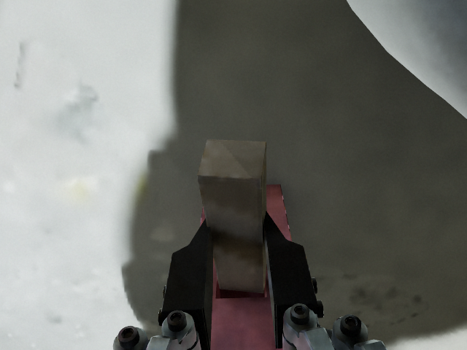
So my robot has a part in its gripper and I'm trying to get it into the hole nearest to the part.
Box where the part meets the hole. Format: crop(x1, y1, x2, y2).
crop(100, 110, 340, 350)
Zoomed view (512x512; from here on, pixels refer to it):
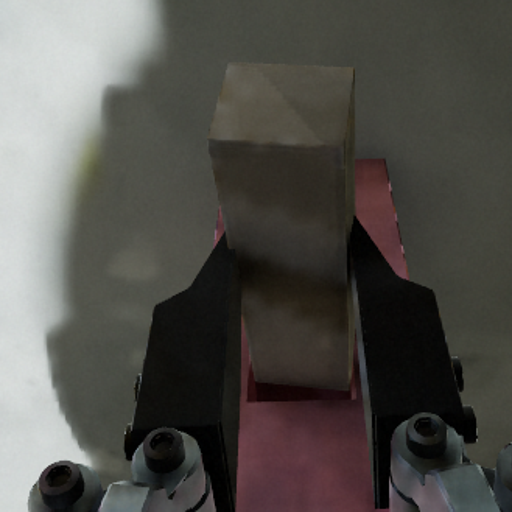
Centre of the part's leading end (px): [306, 350]
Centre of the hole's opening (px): [300, 366]
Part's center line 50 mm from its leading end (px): [294, 225]
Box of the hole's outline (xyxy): [246, 333, 356, 402]
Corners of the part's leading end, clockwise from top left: [267, 312], [356, 320], [349, 392], [254, 382]
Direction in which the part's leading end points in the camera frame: [0.07, 0.69, 0.72]
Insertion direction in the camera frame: [0.05, 0.88, 0.48]
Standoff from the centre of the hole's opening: 4.4 mm
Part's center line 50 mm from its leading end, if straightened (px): [298, 173]
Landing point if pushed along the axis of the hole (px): [307, 364]
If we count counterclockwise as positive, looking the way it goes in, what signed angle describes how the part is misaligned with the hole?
-9°
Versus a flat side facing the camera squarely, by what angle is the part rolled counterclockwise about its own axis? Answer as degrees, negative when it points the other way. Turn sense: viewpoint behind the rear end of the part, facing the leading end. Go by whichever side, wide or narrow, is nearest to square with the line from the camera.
-12
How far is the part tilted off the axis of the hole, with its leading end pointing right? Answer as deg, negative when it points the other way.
1
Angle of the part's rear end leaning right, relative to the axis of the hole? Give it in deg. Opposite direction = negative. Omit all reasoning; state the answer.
-1
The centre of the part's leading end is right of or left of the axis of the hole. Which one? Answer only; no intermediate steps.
Right
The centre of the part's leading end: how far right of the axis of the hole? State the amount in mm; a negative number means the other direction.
1.6
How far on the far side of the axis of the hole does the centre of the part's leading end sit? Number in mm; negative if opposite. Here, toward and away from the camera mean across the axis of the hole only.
0.7
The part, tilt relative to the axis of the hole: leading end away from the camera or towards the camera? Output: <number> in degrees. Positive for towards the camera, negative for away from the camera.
-18
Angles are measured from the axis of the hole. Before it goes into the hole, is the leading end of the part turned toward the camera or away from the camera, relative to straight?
away
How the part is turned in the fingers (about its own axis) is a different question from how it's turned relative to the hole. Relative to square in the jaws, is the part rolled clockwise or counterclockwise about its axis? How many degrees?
Clockwise, 10°
